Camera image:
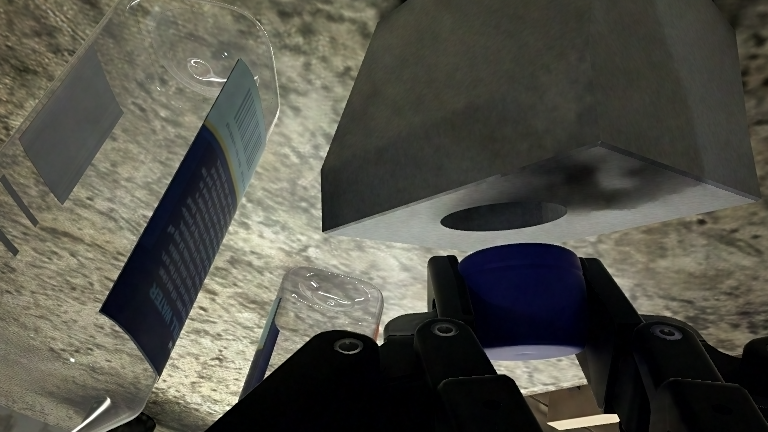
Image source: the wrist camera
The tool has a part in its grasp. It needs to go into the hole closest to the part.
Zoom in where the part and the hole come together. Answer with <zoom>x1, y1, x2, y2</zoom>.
<zoom>380, 160, 630, 410</zoom>
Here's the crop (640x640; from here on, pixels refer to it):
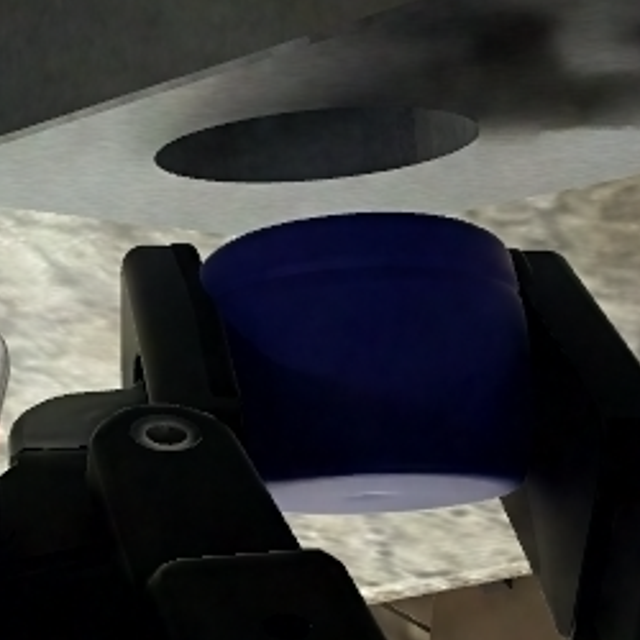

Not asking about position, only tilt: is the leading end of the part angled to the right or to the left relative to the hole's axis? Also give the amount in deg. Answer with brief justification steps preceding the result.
Leading end at (349,254)
20 mm back along its center line: (369,460)
If it were straight, that would be at (369,462)
The difference has a component of 0.0 px to the right
At about 10.85 px/mm, that's 0.0 / 10.85 = 0.0 mm
Its tail end leans asin(0.0 / 20) = 0° that way
=> 0 degrees

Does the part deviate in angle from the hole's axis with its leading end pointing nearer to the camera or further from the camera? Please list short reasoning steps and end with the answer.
If it were straight, the part would be seen about 81° from end-on
It's seen about 74° from end-on
Its tail end leans 81 - 74 = 7° nearer to the camera, so its leading end points further from the camera
=> Further

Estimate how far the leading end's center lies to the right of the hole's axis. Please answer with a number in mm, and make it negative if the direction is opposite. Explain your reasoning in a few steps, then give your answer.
Leading end at (349,254), hole at (314,148)
Gap along the axis ≈ 11.1 mm
Pushed straight in, it lands at (338,144)
Its miss has a component of 24.1 px to the right
Scale that way ≈ 10.22 px/mm
Offset = 24.1 / 10.22 = 2.4 mm
=> +2.4

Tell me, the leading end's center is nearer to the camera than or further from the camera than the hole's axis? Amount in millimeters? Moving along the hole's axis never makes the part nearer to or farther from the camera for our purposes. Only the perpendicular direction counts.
Nearer, 0.7 mm

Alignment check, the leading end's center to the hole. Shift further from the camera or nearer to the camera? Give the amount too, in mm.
Further, 0.7 mm
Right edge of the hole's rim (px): (479,133)
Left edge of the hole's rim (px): (155,163)
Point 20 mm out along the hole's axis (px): (333,348)
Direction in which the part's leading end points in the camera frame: [-0.02, -0.93, 0.35]
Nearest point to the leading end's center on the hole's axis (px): (324,257)
